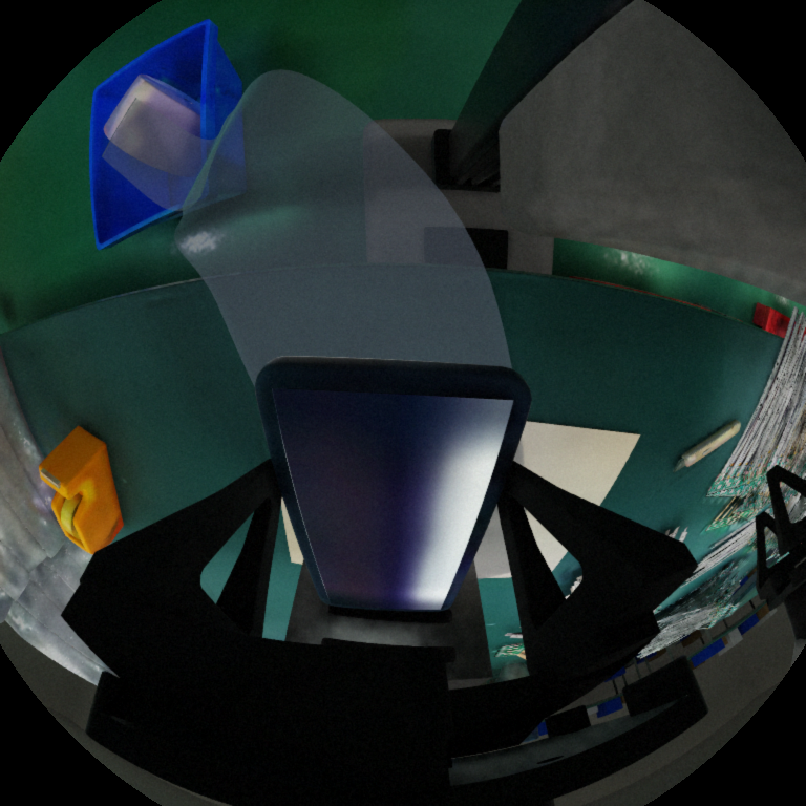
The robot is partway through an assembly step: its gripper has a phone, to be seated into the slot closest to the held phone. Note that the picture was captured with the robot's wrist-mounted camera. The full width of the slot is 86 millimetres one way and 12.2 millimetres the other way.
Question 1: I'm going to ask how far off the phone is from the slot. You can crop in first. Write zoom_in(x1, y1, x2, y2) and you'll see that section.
zoom_in(120, 230, 590, 700)
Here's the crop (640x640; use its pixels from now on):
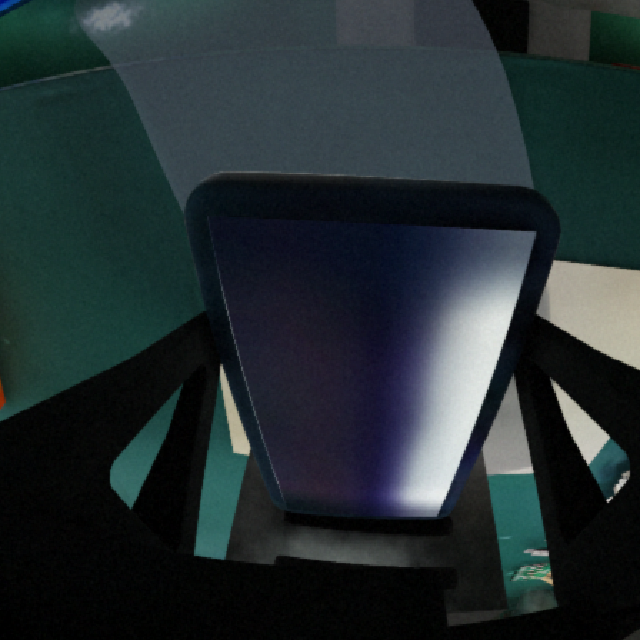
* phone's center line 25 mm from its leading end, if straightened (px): (370, 488)
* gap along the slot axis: 12 mm
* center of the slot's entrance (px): (369, 522)
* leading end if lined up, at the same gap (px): (372, 512)
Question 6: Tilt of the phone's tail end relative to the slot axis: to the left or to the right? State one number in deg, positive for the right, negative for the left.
-6
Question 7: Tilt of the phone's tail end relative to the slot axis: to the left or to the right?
left
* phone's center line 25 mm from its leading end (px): (362, 491)
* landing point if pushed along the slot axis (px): (358, 521)
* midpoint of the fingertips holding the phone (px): (366, 331)
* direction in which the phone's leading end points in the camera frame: [-0.05, 0.84, 0.55]
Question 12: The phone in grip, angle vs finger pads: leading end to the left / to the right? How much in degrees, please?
1 deg left
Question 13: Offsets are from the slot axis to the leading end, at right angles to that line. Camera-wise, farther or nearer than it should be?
Nearer
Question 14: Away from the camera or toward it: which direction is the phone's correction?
Away from the camera.
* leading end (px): (362, 511)
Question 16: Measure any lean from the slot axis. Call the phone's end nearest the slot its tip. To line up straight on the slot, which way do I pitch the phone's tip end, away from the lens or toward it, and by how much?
Toward the lens, 6°
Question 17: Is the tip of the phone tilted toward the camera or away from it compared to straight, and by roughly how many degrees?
Away from the camera, 6°
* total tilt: 8 deg
